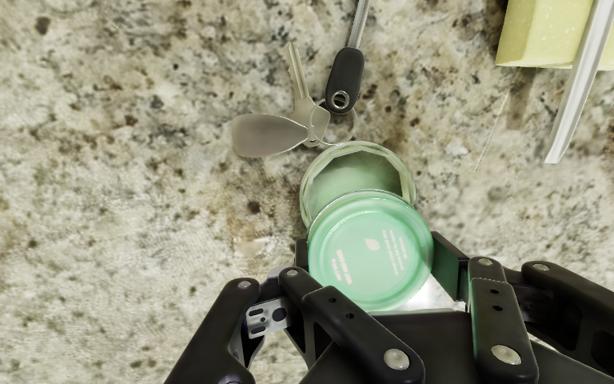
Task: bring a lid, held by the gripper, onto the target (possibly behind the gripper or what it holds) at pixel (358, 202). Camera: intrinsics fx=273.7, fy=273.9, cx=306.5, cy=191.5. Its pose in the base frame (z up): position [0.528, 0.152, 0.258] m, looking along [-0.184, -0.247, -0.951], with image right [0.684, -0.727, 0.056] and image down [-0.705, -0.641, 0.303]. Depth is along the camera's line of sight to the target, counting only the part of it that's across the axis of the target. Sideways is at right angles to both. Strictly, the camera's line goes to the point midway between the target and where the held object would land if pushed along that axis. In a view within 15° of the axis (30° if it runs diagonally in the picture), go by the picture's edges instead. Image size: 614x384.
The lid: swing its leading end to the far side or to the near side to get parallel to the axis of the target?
near side
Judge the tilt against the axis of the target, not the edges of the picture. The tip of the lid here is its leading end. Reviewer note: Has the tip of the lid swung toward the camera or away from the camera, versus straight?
The tip has swung 5.4° away from the camera.
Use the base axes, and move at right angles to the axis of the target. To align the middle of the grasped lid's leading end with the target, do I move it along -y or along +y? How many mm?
21.8 mm +y
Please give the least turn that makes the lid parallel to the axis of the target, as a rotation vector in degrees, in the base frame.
[5, -1, 0]
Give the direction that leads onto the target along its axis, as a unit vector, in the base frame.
[0.00, 0.00, -1.00]
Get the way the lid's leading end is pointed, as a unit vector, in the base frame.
[-0.03, -0.09, -1.00]
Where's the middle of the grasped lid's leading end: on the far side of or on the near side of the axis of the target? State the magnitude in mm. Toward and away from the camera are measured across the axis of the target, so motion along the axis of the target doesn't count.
25.5 mm to the far side
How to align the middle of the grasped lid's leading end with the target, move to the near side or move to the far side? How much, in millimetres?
25.5 mm to the near side
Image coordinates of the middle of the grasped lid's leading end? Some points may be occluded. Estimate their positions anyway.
[365, 247]
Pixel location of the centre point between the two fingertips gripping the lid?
[363, 245]
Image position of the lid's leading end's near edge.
[334, 196]
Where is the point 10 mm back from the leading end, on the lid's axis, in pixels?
[369, 255]
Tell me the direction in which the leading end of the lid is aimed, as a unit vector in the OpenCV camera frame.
[-0.01, -0.23, 0.97]
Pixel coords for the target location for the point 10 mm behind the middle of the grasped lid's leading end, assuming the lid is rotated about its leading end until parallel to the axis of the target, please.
[369, 256]
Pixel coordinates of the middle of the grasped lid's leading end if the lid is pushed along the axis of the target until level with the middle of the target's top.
[363, 244]
